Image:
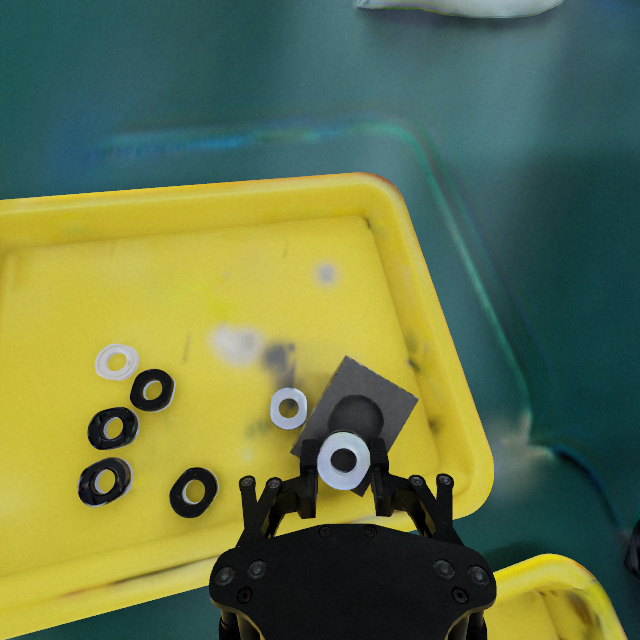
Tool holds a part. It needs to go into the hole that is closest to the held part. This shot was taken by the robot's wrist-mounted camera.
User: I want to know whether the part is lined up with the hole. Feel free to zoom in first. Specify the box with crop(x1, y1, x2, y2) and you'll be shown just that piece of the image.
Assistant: crop(220, 350, 450, 580)
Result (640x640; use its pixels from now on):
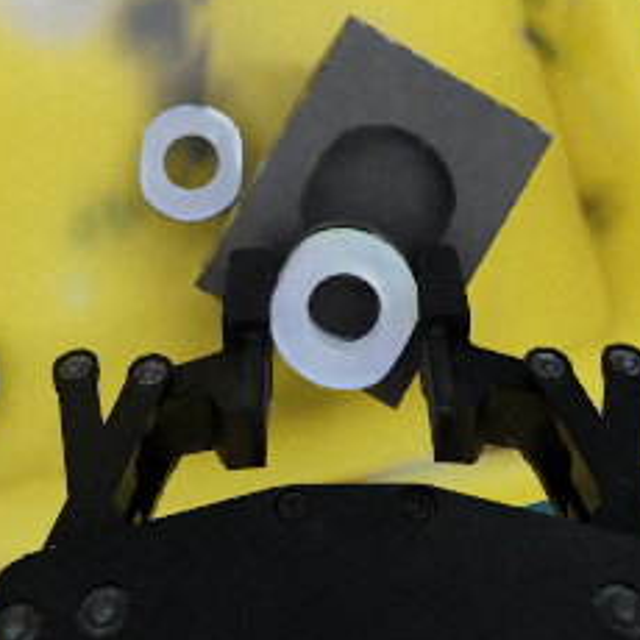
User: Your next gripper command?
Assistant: Shift the part 8 mm right and 15 mm toward the camera. Then slide it straight in.
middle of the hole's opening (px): (376, 204)
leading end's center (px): (342, 292)
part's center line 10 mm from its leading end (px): (344, 312)
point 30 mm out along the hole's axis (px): (386, 249)
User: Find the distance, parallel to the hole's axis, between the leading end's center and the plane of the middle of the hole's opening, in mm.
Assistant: Can't tell exactly when looking along the axis: about 0 to 11 mm. A side view would settle it.
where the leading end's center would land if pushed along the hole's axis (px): (342, 285)
